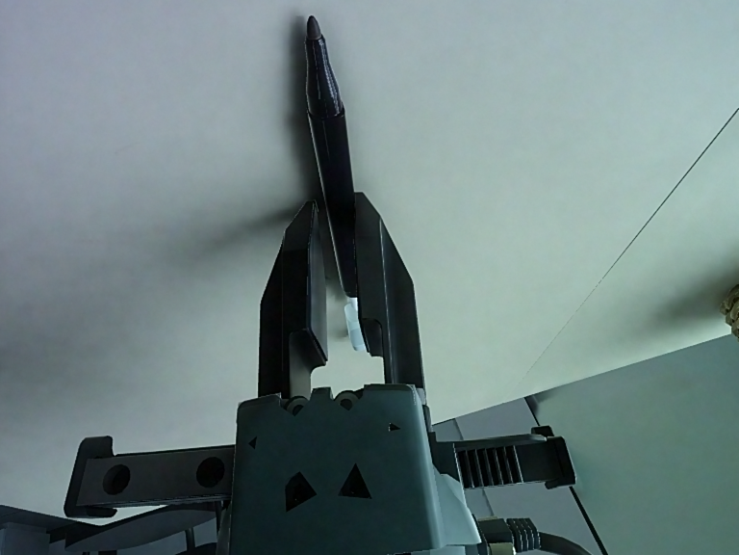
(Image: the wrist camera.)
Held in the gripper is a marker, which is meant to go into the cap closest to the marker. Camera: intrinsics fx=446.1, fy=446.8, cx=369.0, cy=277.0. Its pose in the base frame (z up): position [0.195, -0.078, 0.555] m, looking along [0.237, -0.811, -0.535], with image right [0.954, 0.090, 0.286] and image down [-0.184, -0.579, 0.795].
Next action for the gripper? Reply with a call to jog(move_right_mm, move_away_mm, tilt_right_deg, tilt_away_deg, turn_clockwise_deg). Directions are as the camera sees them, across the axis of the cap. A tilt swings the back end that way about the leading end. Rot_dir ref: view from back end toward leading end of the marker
jog(-0.2, -0.4, 1, 0, 0)
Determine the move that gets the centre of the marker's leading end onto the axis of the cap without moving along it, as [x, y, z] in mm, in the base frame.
[-0.3, 0.0, 0.4]
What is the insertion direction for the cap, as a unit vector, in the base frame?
[0.13, -0.99, 0.01]
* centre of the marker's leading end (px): (356, 310)
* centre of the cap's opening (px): (356, 311)
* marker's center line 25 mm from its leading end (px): (352, 280)
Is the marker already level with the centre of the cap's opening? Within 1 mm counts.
yes
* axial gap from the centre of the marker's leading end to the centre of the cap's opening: 0.0005 m
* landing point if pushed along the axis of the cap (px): (356, 310)
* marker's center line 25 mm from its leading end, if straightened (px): (353, 280)
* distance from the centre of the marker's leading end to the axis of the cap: 0.0005 m
